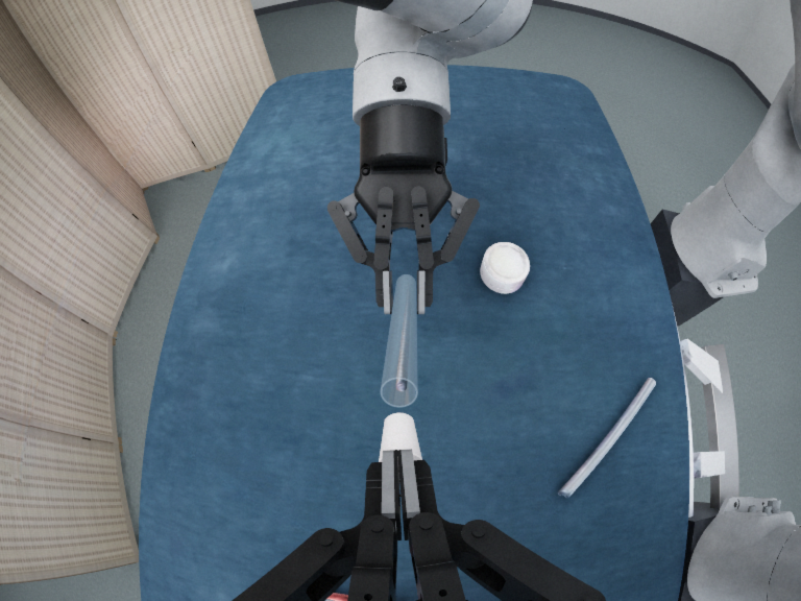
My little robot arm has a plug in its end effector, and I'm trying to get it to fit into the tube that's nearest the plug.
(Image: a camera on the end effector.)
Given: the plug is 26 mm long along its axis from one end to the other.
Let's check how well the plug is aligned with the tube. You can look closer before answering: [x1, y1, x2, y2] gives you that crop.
[340, 370, 460, 490]
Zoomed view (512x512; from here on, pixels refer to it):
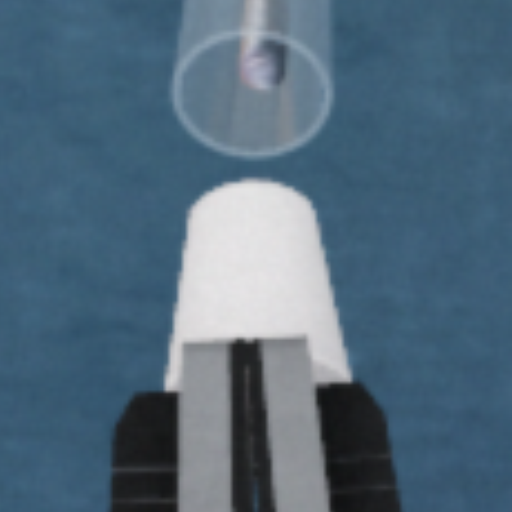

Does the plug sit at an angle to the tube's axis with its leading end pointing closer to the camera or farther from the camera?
Closer

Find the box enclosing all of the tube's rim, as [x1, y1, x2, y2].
[181, 38, 321, 153]

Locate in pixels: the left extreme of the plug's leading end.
[188, 214]

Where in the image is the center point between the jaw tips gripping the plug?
[252, 438]

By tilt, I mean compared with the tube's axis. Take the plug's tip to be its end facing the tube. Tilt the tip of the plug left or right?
Right

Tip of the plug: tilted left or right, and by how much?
Left by 4°

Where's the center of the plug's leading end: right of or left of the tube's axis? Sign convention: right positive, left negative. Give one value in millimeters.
0.8

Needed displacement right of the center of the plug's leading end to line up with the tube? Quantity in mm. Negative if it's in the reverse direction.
-0.8

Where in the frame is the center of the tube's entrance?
[251, 97]

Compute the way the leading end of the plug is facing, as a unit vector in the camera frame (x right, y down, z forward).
[-0.03, -0.58, 0.82]

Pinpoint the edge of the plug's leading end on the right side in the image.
[314, 213]

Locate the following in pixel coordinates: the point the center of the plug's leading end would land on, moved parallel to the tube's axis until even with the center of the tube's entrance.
[256, 121]

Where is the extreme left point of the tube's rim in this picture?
[180, 93]

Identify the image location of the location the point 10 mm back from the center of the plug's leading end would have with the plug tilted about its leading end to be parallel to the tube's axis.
[249, 268]

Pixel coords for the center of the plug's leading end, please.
[251, 214]

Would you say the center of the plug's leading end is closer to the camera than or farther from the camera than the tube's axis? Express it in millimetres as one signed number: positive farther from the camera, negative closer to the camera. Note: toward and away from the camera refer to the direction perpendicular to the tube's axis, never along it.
4.0

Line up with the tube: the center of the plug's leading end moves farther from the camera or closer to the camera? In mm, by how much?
4.0 mm closer
